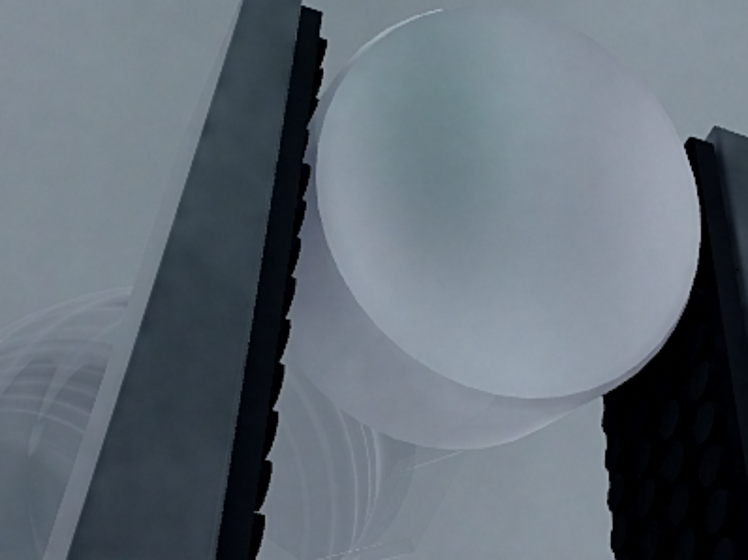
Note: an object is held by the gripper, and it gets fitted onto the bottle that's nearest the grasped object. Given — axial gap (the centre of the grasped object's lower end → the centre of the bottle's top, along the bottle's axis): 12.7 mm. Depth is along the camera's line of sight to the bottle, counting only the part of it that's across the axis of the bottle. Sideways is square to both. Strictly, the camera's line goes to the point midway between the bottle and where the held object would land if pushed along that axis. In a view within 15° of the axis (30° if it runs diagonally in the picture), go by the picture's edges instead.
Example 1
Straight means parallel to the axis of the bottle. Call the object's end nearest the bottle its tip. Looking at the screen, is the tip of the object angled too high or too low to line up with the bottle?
Too low

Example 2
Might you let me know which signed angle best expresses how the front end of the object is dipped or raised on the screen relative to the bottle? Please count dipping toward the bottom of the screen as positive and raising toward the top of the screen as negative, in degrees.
+4.6°

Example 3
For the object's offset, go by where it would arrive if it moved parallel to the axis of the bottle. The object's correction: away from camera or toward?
Toward the camera.

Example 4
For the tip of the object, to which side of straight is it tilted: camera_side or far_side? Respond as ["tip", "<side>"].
["tip", "far_side"]
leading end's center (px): x=437, y=261
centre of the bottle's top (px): x=326, y=420
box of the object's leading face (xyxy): [254, 89, 608, 450]
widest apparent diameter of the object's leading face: 376 px
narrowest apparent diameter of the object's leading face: 338 px
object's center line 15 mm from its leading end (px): x=499, y=205
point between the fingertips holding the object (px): x=467, y=160
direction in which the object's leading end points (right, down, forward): [-0.34, 0.42, 0.84]
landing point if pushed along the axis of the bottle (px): x=384, y=293
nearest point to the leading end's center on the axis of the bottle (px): x=377, y=396
